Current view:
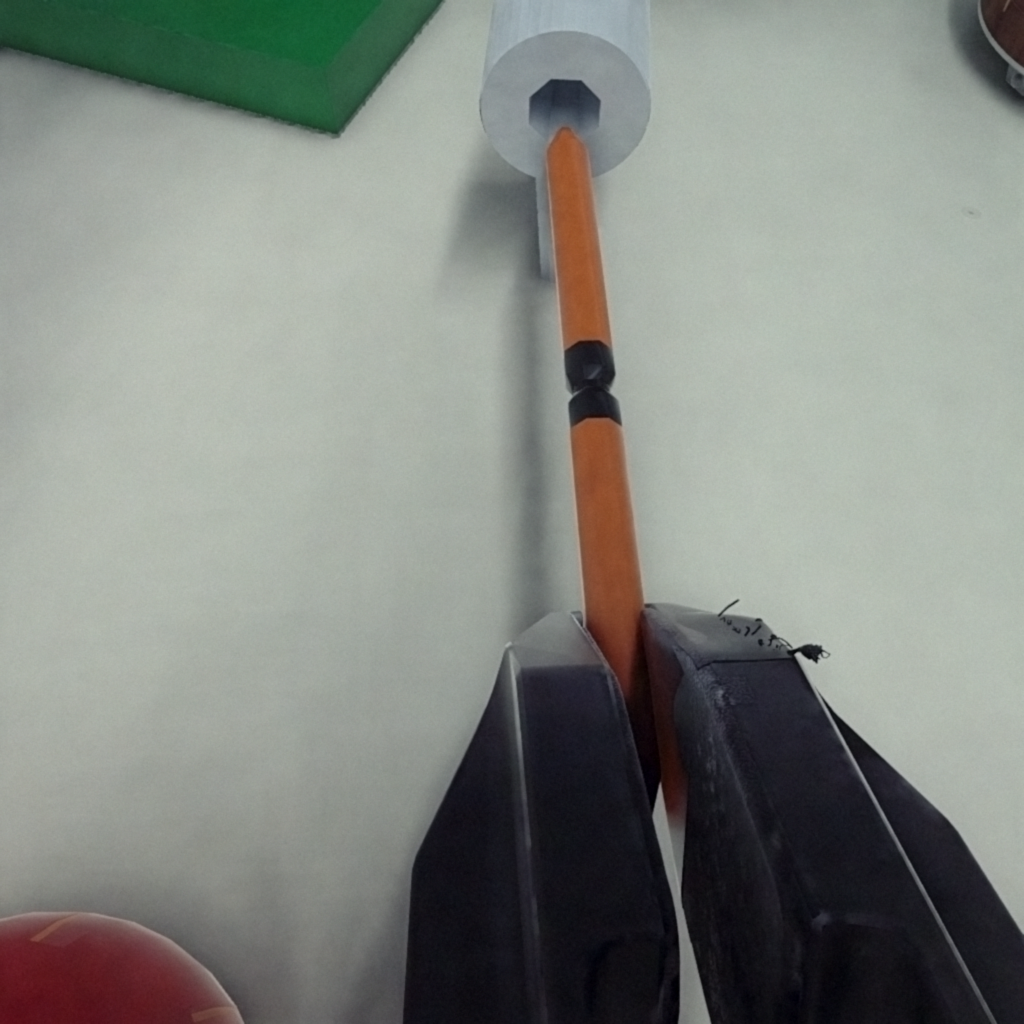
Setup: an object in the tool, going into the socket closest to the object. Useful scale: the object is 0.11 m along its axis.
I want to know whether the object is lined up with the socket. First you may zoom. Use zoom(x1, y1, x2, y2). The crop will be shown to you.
zoom(440, 40, 670, 270)
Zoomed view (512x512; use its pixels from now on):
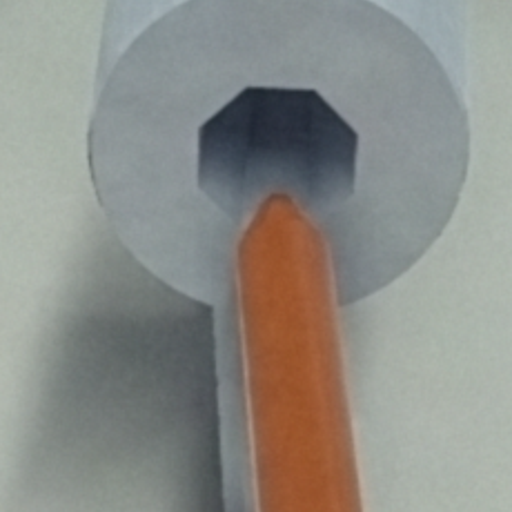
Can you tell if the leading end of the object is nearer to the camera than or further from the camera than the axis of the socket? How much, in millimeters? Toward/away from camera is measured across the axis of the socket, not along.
4 mm further
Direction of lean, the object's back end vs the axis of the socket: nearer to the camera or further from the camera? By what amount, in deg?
1° nearer
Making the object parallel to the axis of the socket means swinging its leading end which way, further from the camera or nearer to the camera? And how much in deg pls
1° nearer
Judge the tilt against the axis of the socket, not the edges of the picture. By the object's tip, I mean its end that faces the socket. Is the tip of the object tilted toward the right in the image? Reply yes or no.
no
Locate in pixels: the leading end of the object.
[277, 208]
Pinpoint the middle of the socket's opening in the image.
[276, 161]
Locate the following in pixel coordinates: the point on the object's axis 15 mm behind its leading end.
[291, 342]
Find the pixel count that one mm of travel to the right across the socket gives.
13.9
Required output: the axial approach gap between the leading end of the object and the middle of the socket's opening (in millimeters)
0
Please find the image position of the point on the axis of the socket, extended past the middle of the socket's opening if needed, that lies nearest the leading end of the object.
[276, 164]
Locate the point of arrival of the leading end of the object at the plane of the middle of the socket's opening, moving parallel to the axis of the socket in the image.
[277, 204]
